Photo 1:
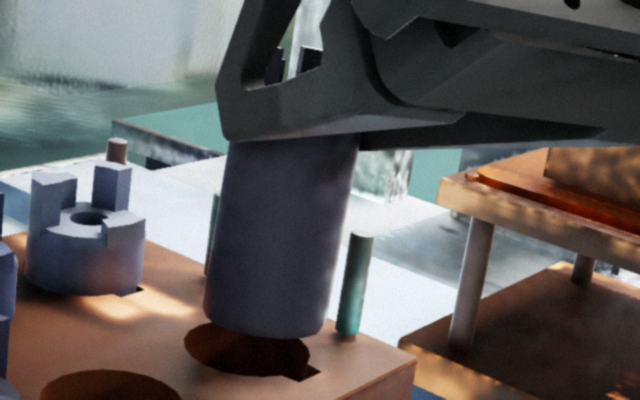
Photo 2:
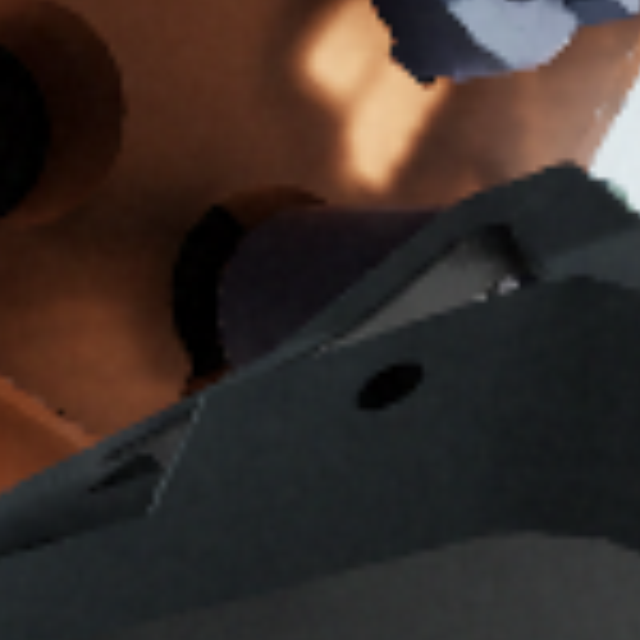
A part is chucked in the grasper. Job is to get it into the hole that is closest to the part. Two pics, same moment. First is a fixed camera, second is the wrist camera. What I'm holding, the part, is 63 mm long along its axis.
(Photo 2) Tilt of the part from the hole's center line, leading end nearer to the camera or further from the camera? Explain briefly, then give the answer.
If it were straight, the part would be seen about 26° from end-on
It's seen about 34° from end-on
Its tail end leans 34 - 26 = 8° further from the camera, so its leading end points nearer to the camera
Answer: Nearer
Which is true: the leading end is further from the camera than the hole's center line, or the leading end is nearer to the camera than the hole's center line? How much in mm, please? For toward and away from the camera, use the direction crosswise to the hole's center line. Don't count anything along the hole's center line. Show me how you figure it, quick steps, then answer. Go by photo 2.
Photo 2: leading end at (308, 313), hole at (267, 309)
Photo 1: leading end at (261, 319), hole at (255, 350)
Let g be the gap along the axis, d the offset away from photo 2's camera, and s the offset downward in photo 2
s ≈ 0.1 mm
In photo 2 it looks 5.3 mm out along the axis: 0.42 g + 0.91 d = 5.3
In photo 1 it looks 7.3 mm out along the axis: 0.9 g + 0.42 d - 0.06 s = 7.3
Solving: g = 6.9 mm, d = 2.6 mm
Answer: 2.6 mm further
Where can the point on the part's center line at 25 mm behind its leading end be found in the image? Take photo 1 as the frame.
(280, 214)
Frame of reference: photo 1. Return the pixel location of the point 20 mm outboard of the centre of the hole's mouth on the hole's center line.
(266, 269)
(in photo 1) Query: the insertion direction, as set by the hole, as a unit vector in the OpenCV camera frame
[-0.14, 0.94, 0.30]
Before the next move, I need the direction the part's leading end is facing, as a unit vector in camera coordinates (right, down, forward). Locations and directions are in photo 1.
[-0.18, 0.97, 0.18]
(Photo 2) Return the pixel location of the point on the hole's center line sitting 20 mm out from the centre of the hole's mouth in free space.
(336, 315)
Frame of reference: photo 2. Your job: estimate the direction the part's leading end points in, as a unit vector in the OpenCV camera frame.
[-0.59, -0.11, 0.80]
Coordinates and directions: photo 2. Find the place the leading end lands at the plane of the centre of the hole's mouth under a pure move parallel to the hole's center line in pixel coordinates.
(286, 311)
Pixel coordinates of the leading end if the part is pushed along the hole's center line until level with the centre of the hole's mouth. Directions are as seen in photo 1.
(257, 345)
